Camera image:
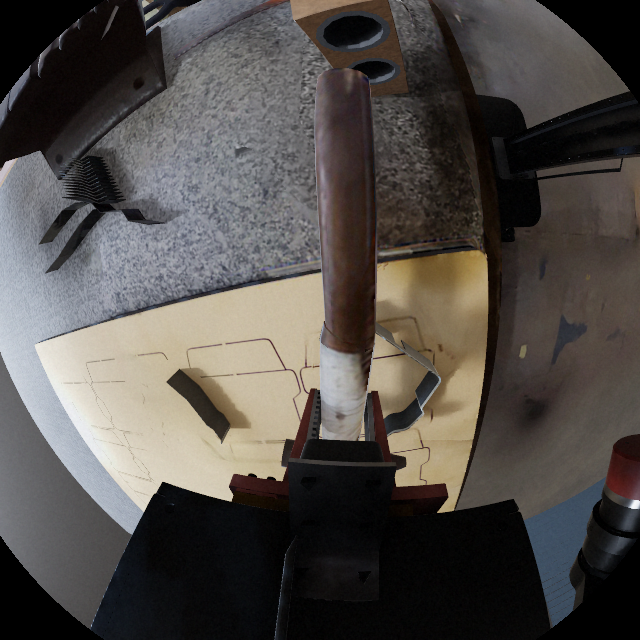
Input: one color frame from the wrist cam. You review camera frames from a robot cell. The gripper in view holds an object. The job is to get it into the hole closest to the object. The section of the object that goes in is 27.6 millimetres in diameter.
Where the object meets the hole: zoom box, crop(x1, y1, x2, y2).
crop(190, 10, 530, 350)
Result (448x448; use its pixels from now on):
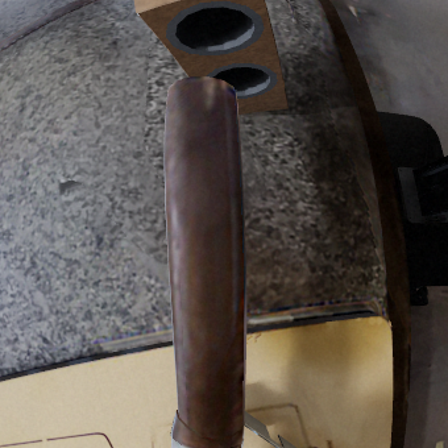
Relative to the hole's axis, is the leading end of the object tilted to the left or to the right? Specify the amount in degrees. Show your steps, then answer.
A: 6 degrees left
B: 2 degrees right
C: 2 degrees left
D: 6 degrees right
Leading end at (201, 92)
50 mm back along its center line: (204, 209)
If it were straight, that would be at (220, 209)
The difference has a component of 15.8 px to the left
At about 2.84 px/mm, that's 15.8 / 2.84 = 5.6 mm
Its tail end leans asin(5.6 / 50) = 6° that way, so its leading end points to the right
Final answer: D
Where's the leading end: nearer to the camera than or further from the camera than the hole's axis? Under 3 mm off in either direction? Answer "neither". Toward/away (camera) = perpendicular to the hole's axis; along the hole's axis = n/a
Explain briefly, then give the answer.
Leading end at (201, 92), hole at (215, 30)
Gap along the axis ≈ 25.2 mm
Pushed straight in, it lands at (192, 46)
Its miss has a component of 12.6 px further from the camera
Scale that way ≈ 1.43 px/mm
Offset = 12.6 / 1.43 = 8.8 mm
Final answer: Further
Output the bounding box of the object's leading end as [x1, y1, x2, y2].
[167, 75, 236, 106]
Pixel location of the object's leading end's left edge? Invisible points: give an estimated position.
(167, 94)
